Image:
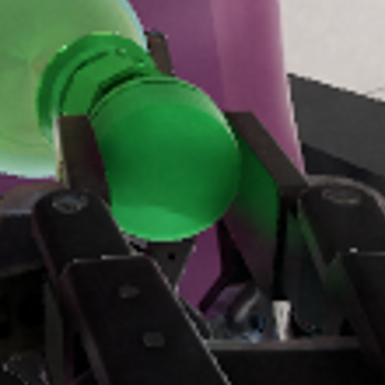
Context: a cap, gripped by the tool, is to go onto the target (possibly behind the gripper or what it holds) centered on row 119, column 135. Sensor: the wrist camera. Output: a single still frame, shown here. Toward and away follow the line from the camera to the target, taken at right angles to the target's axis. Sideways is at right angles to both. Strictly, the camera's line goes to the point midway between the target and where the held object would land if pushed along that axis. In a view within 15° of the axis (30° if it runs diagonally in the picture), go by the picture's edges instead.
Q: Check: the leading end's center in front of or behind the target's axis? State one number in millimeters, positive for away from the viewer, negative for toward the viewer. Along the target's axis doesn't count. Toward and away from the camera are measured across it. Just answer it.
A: 2
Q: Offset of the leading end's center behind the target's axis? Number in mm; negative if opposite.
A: 2
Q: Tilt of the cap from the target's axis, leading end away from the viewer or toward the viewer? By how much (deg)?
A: Away, 13°
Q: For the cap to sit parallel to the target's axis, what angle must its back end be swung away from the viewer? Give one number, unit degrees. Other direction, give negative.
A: 13
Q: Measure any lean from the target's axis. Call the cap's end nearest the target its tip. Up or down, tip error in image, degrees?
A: Up 16°
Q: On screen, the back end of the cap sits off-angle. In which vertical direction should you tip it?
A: Up
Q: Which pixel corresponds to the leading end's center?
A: (153, 142)
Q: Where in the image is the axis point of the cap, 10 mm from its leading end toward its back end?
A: (161, 163)
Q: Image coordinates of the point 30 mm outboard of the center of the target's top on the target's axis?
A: (212, 160)
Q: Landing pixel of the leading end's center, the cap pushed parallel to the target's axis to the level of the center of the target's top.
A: (137, 133)
